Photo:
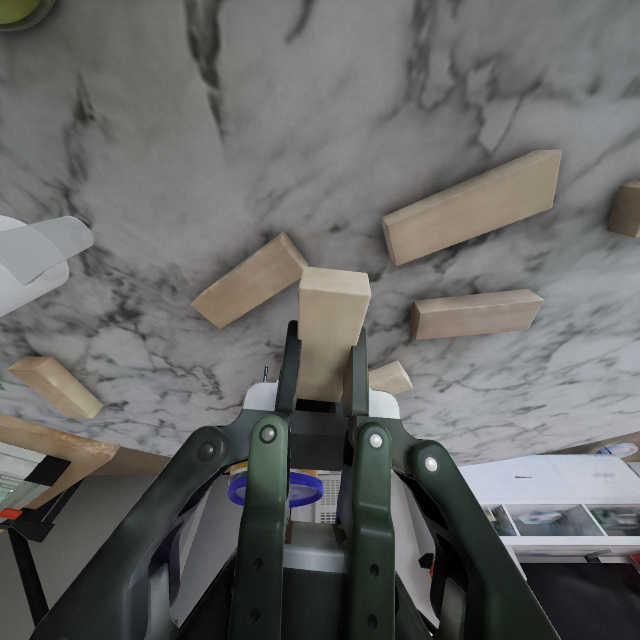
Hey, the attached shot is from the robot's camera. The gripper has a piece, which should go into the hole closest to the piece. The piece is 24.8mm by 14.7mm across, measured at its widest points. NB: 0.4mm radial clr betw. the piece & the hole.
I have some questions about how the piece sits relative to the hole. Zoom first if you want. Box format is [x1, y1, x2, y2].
[200, 270, 430, 500]
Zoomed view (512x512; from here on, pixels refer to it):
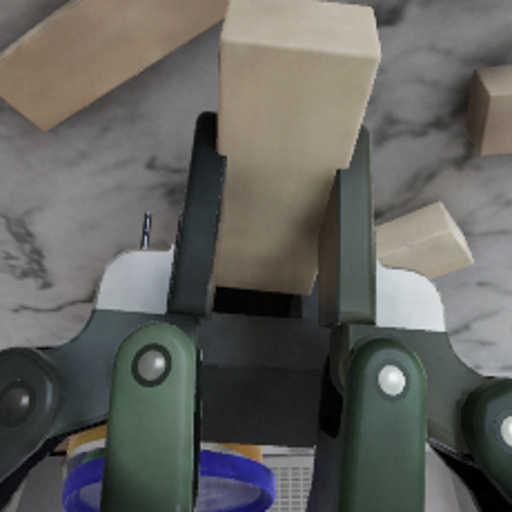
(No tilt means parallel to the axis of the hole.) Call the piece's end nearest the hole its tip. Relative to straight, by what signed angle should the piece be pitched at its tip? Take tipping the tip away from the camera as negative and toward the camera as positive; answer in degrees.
+6°
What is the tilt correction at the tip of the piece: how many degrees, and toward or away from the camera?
6° toward the camera
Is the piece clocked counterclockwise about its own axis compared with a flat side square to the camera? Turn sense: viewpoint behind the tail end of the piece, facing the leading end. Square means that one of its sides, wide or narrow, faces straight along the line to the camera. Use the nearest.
Yes
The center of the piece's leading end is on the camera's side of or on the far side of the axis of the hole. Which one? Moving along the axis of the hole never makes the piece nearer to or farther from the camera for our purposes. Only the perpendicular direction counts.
Far side
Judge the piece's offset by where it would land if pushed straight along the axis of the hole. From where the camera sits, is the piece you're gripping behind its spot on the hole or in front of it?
Behind
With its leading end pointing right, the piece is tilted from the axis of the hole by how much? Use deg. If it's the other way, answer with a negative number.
1
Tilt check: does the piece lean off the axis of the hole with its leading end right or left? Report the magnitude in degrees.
1° right
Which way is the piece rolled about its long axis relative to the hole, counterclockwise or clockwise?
Clockwise
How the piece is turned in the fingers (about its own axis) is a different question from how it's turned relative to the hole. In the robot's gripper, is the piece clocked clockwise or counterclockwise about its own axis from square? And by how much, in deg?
2° clockwise
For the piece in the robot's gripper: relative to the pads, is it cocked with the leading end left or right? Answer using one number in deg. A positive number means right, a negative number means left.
0
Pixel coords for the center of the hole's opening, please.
x=253, y=288
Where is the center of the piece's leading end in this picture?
x=264, y=266
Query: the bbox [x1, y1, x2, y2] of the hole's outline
[202, 260, 302, 319]
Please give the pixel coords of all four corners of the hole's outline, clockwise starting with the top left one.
x=209, y=260, x=300, y=267, x=302, y=319, x=202, y=311
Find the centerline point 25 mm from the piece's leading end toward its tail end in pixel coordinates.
x=272, y=209
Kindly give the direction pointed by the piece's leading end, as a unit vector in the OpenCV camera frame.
[-0.08, 0.74, 0.67]
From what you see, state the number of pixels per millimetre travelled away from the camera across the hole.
3.3
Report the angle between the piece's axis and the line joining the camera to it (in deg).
30
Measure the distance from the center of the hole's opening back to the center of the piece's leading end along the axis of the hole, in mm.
6.6
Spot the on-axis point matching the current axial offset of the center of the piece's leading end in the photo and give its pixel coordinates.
x=256, y=273
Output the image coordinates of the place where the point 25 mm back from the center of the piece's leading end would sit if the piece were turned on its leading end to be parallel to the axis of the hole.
x=275, y=201
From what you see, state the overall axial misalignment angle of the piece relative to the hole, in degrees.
6
